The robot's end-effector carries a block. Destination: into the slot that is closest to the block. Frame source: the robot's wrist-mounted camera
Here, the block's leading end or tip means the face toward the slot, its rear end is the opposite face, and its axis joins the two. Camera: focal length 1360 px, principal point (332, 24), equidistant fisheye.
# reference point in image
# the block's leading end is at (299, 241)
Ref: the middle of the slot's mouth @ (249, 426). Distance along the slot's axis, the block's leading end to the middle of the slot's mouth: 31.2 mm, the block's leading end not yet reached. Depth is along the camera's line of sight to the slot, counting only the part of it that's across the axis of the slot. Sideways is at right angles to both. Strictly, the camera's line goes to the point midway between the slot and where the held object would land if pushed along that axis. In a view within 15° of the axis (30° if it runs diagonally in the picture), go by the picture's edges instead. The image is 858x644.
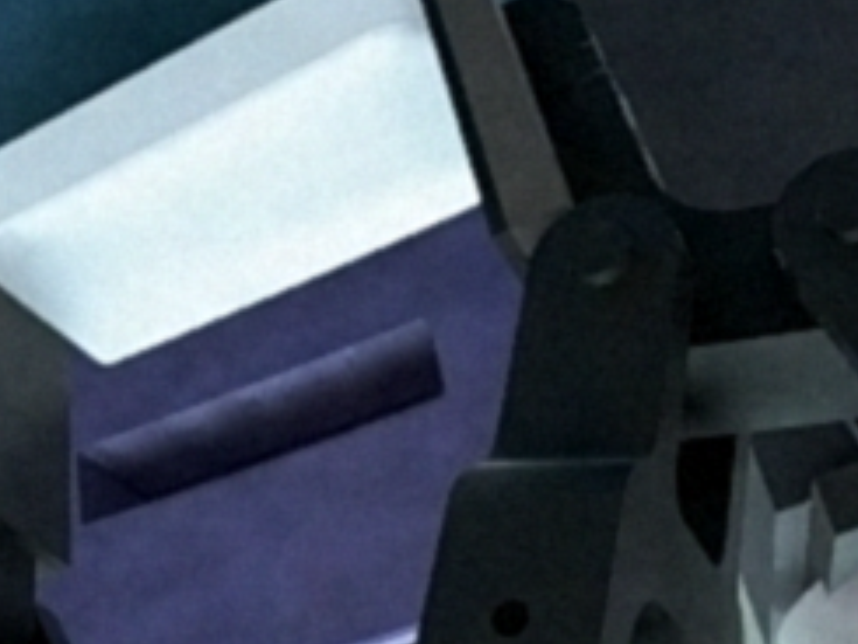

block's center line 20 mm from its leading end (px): (215, 152)
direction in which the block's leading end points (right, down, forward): [0.43, 0.59, 0.68]
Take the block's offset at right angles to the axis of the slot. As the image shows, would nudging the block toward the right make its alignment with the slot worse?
Yes
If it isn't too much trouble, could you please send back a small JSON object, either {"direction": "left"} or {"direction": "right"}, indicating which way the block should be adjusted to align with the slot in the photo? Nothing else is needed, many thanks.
{"direction": "left"}
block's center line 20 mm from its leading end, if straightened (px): (217, 148)
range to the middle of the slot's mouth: 19.0 cm
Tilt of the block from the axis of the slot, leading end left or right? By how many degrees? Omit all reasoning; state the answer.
right, 1°
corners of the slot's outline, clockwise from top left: (75, 450), (427, 315), (447, 394), (80, 526)
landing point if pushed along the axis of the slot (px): (401, 356)
